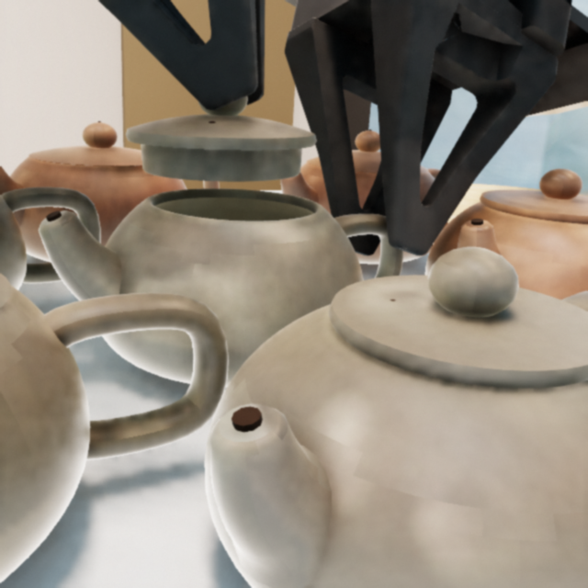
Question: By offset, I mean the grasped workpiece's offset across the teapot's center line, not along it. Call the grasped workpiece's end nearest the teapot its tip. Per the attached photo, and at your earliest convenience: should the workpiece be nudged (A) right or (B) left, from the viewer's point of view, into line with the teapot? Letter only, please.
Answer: A
